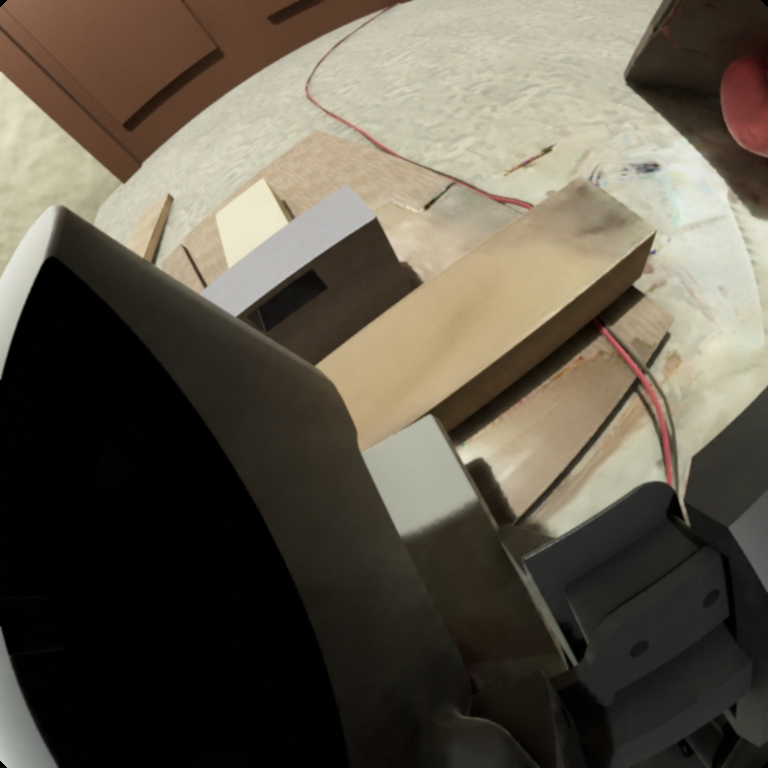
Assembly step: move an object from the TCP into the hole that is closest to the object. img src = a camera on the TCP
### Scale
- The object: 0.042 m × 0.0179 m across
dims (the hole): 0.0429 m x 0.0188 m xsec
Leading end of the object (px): [385, 443]
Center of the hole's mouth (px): [287, 301]
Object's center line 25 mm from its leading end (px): [417, 503]
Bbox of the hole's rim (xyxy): [245, 268, 328, 333]
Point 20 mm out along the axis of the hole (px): [298, 327]
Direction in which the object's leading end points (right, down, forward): [-0.46, -0.84, 0.28]
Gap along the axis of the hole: 97.1 mm
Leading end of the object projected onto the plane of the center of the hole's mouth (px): [301, 280]
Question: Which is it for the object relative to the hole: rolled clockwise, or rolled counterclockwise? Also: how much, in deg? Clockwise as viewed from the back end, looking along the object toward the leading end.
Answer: 1° counterclockwise
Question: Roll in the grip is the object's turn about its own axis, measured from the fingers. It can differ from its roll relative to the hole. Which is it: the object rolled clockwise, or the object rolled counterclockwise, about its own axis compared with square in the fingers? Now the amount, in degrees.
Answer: 1° clockwise
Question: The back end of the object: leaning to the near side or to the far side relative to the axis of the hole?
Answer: Far side
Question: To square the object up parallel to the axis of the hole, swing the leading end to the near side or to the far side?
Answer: Far side
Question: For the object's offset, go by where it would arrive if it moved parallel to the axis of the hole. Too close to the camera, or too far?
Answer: Too close.
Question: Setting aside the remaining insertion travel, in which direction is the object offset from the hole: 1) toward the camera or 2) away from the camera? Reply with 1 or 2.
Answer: 1
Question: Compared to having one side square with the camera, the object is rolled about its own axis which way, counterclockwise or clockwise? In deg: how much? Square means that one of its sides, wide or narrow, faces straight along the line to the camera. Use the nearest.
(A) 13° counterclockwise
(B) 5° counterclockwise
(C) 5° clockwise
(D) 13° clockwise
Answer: A
